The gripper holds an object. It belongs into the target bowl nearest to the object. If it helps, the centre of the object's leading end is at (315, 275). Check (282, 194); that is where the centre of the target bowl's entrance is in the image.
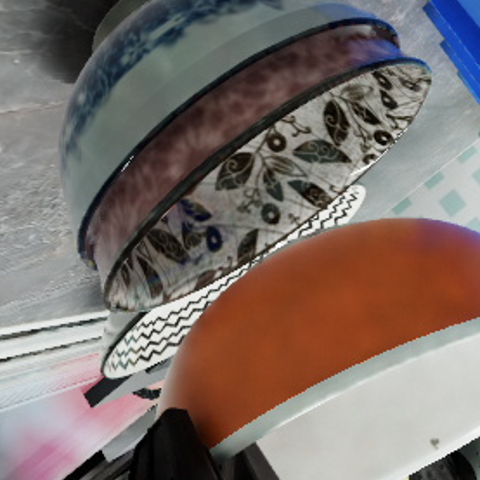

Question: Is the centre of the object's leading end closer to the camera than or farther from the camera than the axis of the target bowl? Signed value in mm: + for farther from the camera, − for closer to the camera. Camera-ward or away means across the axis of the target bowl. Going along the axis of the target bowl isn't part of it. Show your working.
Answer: Leading end at (315, 275), target bowl at (282, 194)
Gap along the axis ≈ 26.0 mm
Pushed straight in, it lands at (264, 205)
Its miss has a component of 1.4 px closer to the camera
Scale that way ≈ 0.83 px/mm
Offset = 1.4 / 0.83 = 1.7 mm
Answer: -1.7
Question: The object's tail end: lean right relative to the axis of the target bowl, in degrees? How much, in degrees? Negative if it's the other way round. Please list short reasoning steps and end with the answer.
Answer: Leading end at (315, 275)
50 mm back along its center line: (388, 443)
If it were straight, that would be at (423, 424)
The difference has a component of 36.8 px left
At about 3.89 px/mm, that's 36.8 / 3.89 = 9.5 mm
Its tail end leans asin(9.5 / 50) = 11° that way, so its leading end points right
Answer: -11
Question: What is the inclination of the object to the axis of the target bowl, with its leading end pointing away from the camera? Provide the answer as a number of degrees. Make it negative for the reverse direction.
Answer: 18
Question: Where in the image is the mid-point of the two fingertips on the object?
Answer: (189, 438)
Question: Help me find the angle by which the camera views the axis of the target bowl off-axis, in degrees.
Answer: 75 degrees
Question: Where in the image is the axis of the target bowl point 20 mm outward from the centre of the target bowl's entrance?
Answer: (320, 246)
